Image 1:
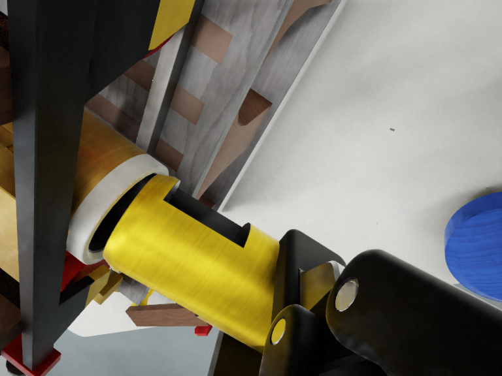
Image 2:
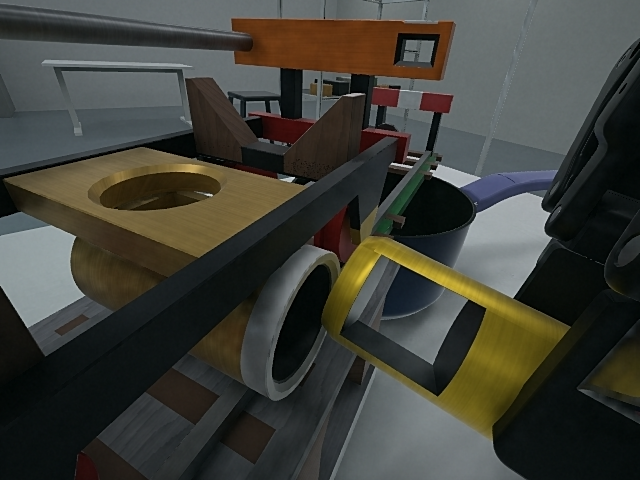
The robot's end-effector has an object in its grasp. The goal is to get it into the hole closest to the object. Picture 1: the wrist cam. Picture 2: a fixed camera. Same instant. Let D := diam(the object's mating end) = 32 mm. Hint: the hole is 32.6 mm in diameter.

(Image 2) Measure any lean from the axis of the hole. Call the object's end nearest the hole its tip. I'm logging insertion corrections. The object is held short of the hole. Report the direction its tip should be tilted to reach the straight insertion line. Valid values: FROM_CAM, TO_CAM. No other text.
FROM_CAM

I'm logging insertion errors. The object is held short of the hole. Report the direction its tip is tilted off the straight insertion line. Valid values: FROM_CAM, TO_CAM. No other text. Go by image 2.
TO_CAM

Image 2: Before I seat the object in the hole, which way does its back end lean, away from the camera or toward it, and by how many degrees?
Away from the camera, by 4 degrees.

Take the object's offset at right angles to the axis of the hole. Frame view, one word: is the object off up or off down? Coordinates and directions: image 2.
up

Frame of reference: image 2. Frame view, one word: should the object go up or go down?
down

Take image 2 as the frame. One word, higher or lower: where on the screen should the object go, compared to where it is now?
lower

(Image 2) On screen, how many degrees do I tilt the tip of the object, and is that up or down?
9°, down

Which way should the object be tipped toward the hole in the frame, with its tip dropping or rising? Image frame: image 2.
dropping

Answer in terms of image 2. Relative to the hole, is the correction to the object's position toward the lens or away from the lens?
Toward the lens
